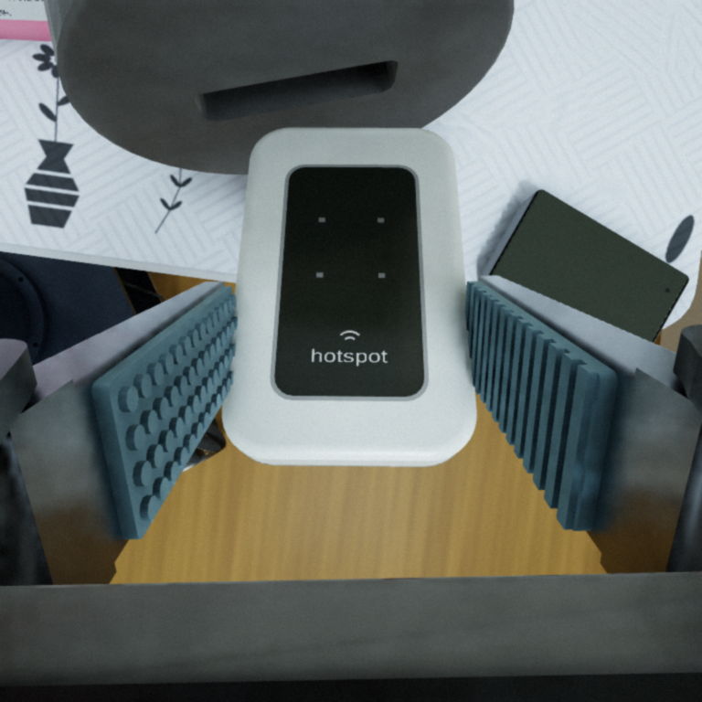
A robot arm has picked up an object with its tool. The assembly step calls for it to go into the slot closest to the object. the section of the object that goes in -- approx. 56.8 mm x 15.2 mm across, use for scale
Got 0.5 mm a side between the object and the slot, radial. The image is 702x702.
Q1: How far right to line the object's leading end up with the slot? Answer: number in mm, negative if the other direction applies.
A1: -12.8

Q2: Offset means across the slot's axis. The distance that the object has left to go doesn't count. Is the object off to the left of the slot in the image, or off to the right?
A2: It's off to the right.
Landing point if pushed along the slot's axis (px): (342, 87)
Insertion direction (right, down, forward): [-0.19, -0.98, -0.02]

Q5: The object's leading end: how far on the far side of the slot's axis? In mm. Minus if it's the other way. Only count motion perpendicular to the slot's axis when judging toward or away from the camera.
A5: 2.4

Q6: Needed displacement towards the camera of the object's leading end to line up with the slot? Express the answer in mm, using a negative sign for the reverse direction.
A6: 2.4

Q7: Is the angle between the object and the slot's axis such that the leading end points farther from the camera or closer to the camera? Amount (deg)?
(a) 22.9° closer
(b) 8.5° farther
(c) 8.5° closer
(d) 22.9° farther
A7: d

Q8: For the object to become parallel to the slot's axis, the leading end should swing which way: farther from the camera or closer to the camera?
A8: Closer
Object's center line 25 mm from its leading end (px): (351, 213)

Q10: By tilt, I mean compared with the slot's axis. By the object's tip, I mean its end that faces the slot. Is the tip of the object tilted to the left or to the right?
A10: The tip is tilted to the right.

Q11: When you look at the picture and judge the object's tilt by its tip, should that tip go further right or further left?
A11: The tip should go further left.
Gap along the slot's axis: 16.3 mm
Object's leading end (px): (352, 142)
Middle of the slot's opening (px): (298, 92)
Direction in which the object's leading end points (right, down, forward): [0.01, -0.93, 0.36]

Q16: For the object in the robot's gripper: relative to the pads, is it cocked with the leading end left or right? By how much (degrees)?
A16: 1.8° right
